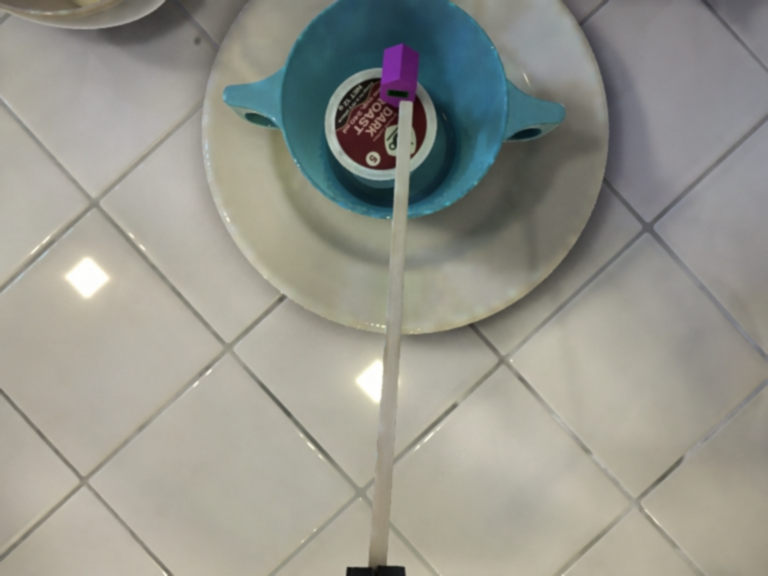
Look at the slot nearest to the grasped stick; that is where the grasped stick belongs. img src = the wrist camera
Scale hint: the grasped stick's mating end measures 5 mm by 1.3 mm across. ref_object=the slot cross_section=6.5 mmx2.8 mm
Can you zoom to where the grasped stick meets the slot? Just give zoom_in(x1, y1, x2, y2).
zoom_in(360, 70, 460, 170)
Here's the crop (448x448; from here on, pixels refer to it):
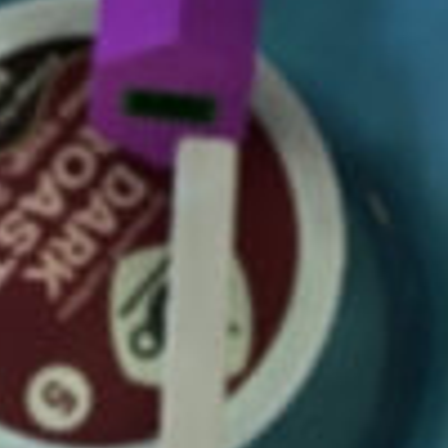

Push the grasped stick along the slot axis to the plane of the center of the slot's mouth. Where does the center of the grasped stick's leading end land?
x=211, y=94

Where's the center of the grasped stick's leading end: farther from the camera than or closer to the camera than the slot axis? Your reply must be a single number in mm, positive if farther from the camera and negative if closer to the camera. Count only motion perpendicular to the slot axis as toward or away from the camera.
-2

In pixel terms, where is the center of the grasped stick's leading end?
x=207, y=143

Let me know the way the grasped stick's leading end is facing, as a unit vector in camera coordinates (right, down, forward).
[0.07, -0.95, 0.32]

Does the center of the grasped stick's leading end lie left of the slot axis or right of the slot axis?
right

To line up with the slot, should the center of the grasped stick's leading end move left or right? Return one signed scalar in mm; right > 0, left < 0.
-3

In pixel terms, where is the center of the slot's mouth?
x=169, y=106

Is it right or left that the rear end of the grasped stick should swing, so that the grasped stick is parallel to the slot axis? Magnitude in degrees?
left, 0.7 degrees
